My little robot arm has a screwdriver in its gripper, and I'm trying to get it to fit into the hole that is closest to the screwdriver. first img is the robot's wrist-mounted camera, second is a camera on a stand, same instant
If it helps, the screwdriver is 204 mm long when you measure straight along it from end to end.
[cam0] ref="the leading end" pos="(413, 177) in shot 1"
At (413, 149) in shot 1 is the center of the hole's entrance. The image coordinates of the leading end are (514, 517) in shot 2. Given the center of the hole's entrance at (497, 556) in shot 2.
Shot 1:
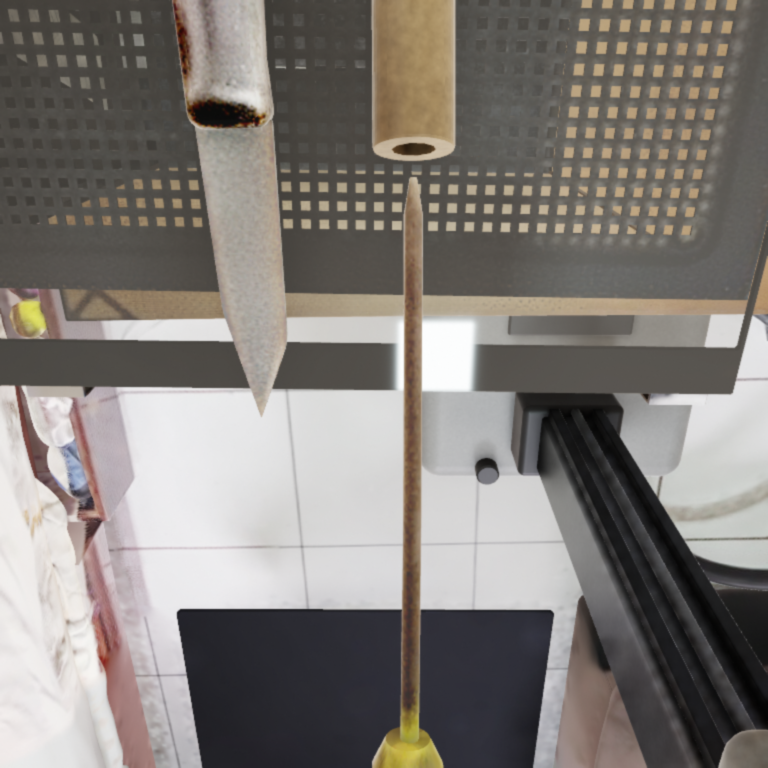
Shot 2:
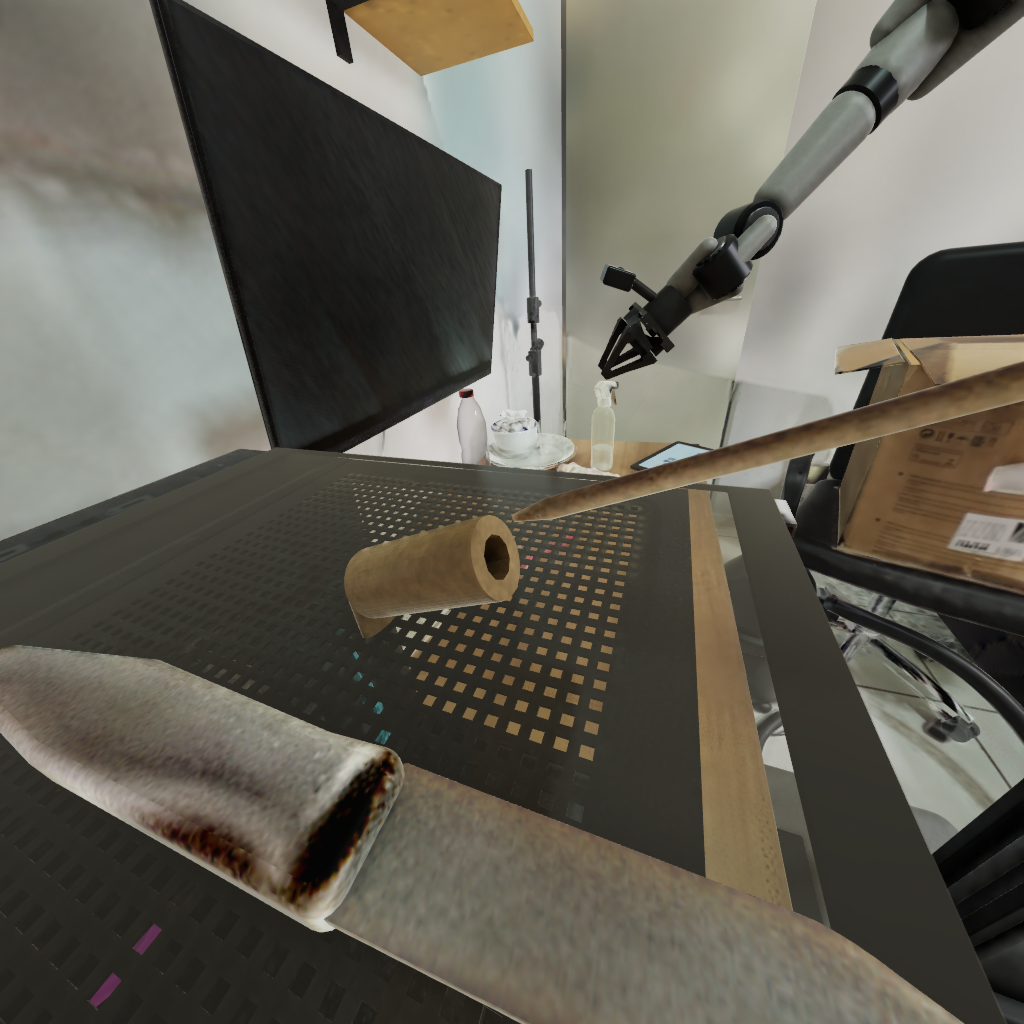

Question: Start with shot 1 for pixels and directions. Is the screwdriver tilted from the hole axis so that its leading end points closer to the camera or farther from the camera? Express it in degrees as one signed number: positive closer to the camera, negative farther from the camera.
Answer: 0
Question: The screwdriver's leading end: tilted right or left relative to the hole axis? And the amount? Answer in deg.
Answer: 1 degree right
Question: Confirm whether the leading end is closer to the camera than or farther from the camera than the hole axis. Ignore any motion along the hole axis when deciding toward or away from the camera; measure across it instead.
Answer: Closer
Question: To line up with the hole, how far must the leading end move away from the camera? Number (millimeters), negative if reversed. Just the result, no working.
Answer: 8
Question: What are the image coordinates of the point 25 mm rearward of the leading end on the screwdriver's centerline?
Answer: (412, 292)
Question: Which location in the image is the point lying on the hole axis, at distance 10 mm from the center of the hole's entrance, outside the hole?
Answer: (413, 193)
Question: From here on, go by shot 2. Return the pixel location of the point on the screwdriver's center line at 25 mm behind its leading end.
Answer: (640, 484)
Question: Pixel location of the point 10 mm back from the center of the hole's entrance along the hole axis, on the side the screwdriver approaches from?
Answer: (537, 548)
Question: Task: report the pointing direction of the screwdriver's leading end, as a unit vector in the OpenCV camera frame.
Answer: [-0.84, 0.23, 0.50]
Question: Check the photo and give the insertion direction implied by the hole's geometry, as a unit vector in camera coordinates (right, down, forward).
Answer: [-0.84, 0.23, 0.49]
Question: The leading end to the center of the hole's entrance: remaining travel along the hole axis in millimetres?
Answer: 9 mm
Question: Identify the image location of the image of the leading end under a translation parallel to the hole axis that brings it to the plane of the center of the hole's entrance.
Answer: (479, 526)
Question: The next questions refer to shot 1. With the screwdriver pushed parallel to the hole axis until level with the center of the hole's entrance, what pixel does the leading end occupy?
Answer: (413, 138)
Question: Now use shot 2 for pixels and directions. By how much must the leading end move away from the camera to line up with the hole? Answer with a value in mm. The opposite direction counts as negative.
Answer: 4
